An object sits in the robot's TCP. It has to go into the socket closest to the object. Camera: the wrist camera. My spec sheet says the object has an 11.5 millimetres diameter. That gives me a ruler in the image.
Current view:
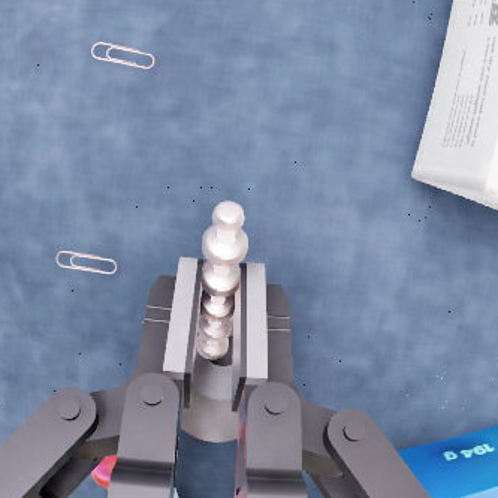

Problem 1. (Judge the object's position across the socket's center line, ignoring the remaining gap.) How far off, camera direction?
1.7 mm too close to the camera.
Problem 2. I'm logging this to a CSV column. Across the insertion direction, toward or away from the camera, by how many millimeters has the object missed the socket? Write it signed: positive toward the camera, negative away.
1.7
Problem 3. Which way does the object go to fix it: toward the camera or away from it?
Away from the camera, 1.7 mm.
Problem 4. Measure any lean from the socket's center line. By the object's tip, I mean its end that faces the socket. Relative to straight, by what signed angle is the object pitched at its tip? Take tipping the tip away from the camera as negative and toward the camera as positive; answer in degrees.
-12°
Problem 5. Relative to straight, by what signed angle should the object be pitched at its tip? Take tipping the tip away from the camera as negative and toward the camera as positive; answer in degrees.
+12°
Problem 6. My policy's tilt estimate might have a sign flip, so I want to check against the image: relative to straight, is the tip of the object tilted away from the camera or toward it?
The tip is tilted away from the camera.
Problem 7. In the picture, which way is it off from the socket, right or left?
left
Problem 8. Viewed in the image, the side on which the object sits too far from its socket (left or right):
Left
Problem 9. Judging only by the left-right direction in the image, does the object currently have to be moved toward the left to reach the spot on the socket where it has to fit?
No
